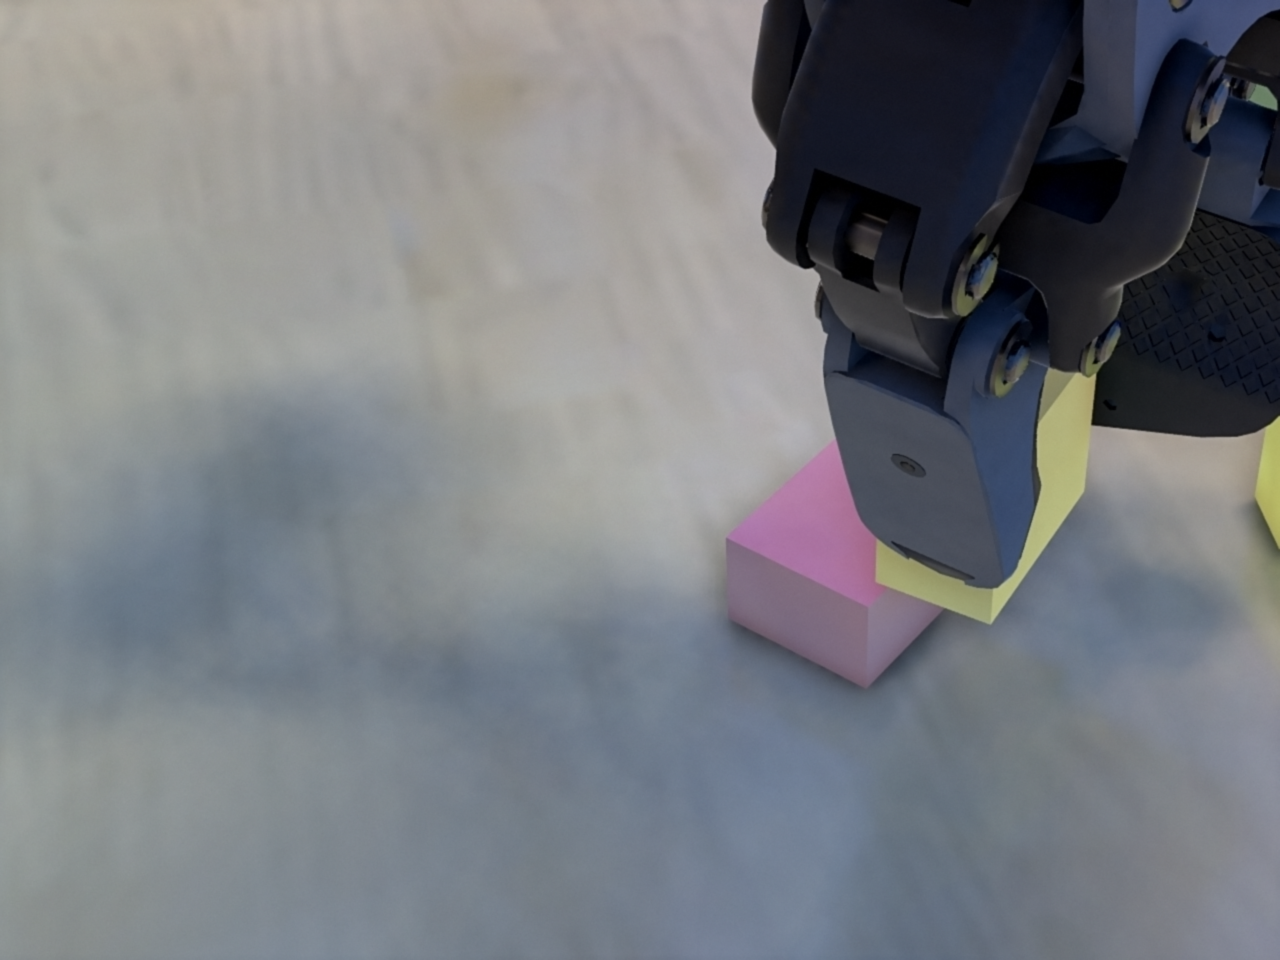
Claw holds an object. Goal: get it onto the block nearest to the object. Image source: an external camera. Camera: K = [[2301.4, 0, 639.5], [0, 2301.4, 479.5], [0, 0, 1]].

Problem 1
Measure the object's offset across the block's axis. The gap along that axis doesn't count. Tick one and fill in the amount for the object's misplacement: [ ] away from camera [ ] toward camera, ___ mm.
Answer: Toward camera, 5.5 mm
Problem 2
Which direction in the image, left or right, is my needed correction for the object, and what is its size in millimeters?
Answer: Left, 17.1 mm
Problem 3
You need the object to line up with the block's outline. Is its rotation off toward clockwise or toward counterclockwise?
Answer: It's off toward counterclockwise.
